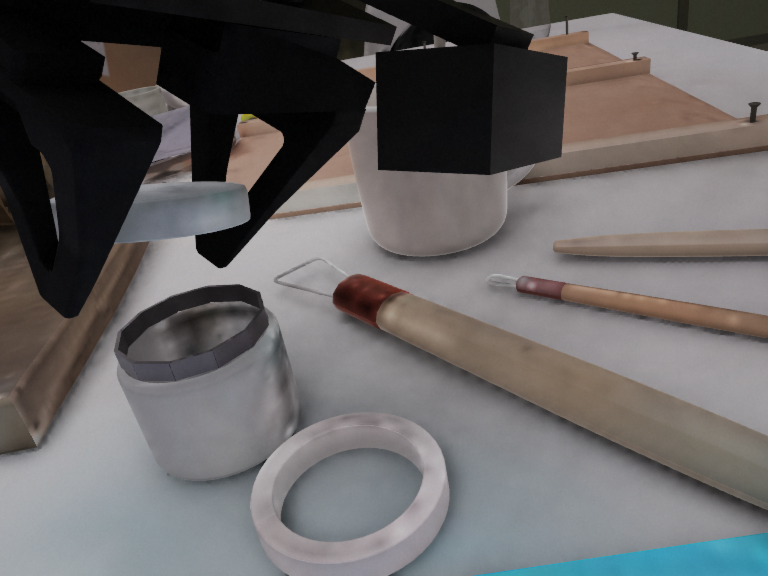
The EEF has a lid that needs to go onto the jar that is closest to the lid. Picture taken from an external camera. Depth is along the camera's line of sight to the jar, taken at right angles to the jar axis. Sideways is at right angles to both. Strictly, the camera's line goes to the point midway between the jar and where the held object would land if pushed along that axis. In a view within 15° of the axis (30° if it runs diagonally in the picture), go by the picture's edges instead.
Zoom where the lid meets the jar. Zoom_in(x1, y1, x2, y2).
zoom_in(0, 186, 390, 576)
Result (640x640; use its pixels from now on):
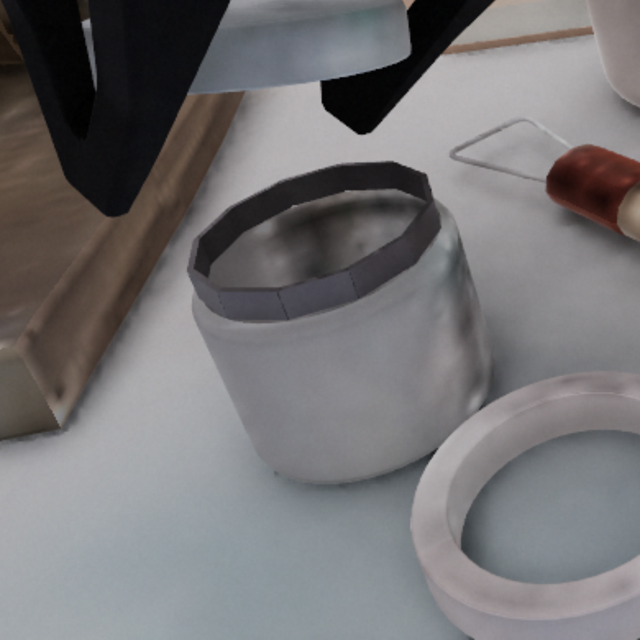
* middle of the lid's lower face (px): (254,63)
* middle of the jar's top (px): (312,220)
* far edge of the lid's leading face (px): (243,45)
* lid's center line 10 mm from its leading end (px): (246,13)
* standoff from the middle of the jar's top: 39 mm
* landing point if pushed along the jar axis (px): (316,231)
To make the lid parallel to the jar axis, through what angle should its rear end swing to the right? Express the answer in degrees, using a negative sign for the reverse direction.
-11
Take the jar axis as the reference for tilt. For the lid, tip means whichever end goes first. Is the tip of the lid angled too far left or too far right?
Too far left
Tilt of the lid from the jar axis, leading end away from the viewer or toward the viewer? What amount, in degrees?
toward, 8 deg
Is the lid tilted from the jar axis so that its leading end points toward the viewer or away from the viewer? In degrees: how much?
toward, 8 deg
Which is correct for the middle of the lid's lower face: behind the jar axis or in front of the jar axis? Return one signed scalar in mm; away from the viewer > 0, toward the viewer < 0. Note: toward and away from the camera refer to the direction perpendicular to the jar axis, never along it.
-6
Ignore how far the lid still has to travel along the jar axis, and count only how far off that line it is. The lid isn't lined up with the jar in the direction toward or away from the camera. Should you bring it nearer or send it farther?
Farther
